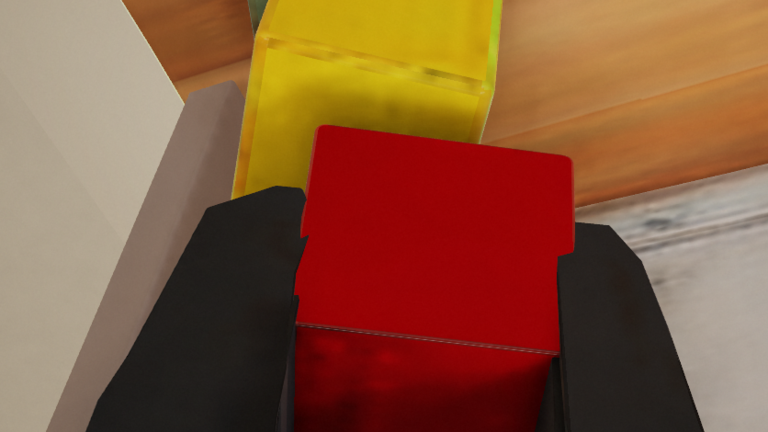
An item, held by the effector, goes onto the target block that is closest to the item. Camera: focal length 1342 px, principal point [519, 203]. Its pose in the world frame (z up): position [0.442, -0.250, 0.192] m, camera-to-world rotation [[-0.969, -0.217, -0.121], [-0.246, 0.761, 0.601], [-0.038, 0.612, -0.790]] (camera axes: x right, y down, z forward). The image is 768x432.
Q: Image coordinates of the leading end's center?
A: [431, 221]
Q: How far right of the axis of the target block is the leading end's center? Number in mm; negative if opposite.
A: 10.5
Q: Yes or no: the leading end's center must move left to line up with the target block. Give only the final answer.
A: yes
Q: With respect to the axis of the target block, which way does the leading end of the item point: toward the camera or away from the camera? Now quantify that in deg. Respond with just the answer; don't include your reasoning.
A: toward, 7.8°
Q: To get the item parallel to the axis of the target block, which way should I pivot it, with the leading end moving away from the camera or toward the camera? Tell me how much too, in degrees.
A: away, 7.8°
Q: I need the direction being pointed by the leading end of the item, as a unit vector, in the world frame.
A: [0.06, -0.13, -0.99]
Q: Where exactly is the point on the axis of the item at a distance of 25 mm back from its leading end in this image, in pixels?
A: [418, 391]
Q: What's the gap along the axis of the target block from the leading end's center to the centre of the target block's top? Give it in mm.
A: 7.5 mm
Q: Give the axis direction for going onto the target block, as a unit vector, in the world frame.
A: [0.00, 0.00, -1.00]
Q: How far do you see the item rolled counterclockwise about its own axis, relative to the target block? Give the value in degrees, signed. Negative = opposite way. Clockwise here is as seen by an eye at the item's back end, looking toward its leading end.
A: 4.6
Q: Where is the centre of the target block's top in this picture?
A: [355, 159]
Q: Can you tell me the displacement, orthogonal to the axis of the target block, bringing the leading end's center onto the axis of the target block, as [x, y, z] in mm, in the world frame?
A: [10.5, -0.9, 0.0]
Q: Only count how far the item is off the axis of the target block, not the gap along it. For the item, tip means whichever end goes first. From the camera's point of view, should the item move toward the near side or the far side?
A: Toward the near side.
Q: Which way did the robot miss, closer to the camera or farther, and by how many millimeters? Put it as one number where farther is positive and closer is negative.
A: +1.4 mm
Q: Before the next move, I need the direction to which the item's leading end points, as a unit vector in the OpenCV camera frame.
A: [0.01, -0.72, 0.69]
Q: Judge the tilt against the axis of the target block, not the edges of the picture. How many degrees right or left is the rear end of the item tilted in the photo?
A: 3.0° right.
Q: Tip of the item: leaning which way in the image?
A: Left
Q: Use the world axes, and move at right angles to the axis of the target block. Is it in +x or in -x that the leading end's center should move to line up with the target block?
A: +x
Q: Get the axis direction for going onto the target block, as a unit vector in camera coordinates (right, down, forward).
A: [0.04, -0.61, 0.79]
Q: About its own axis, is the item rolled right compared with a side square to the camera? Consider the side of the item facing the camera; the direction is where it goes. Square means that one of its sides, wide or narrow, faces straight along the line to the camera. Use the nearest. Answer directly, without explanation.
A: yes
